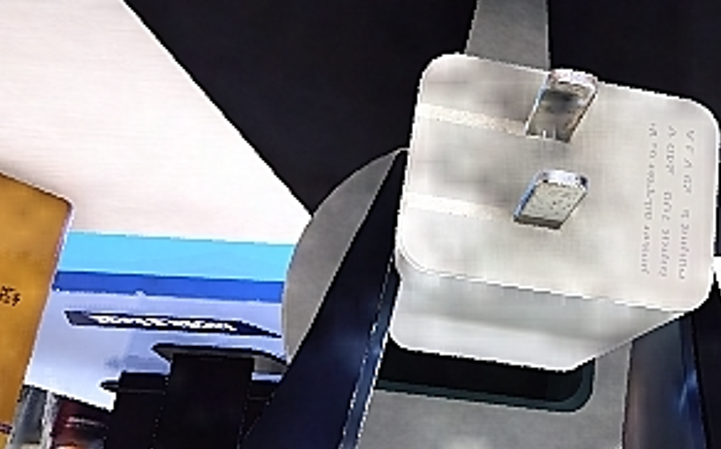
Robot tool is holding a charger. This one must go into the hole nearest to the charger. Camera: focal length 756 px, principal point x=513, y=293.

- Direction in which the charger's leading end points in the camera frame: [-0.17, 0.22, 0.96]
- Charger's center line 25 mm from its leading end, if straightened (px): x=520, y=249
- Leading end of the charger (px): x=495, y=289
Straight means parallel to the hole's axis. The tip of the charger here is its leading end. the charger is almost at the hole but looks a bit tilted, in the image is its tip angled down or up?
its tip is angled up.
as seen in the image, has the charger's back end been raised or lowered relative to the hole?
it's been lowered.
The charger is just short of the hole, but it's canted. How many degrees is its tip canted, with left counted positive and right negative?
-2°
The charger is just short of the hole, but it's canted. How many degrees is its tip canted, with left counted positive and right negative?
-2°
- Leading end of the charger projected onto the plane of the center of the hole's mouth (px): x=488, y=300
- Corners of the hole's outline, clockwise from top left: x=384, y=216, x=590, y=250, x=582, y=405, x=360, y=377
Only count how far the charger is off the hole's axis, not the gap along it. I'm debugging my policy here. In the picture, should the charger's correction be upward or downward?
Downward
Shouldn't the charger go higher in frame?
No
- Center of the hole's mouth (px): x=482, y=310
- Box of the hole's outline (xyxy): [360, 216, 590, 405]
